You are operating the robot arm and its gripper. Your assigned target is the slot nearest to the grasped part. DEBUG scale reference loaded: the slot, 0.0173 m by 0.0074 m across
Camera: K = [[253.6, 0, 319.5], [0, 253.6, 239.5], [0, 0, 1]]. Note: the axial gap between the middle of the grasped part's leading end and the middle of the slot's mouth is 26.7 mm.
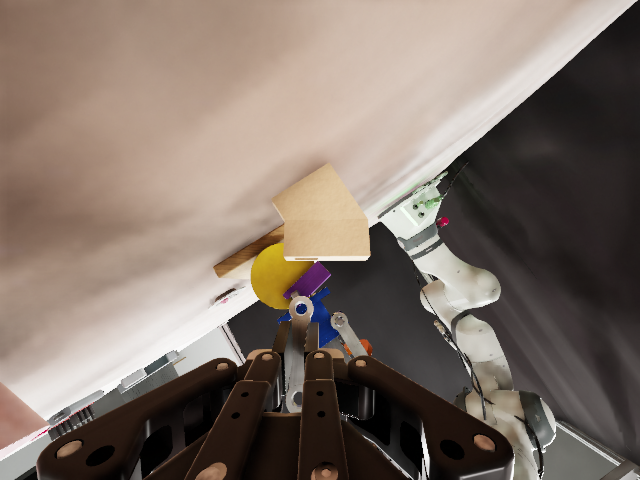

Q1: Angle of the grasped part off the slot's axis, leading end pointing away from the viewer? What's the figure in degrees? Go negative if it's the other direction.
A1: 4
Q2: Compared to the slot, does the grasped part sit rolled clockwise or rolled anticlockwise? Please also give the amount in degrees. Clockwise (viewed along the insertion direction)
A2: Clockwise, 1°
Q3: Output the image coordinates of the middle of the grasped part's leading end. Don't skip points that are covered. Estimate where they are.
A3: (301, 296)
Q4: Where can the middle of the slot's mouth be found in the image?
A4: (306, 258)
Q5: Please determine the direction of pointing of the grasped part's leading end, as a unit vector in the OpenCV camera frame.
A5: [0.00, -0.93, 0.35]
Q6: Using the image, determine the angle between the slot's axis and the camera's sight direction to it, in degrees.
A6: 78°
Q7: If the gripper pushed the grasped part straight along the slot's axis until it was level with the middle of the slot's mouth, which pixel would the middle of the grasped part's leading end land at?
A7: (302, 257)
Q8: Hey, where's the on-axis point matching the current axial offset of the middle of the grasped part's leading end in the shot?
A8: (305, 296)
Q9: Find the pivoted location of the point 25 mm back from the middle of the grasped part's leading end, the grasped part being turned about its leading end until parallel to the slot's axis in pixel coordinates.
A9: (301, 336)
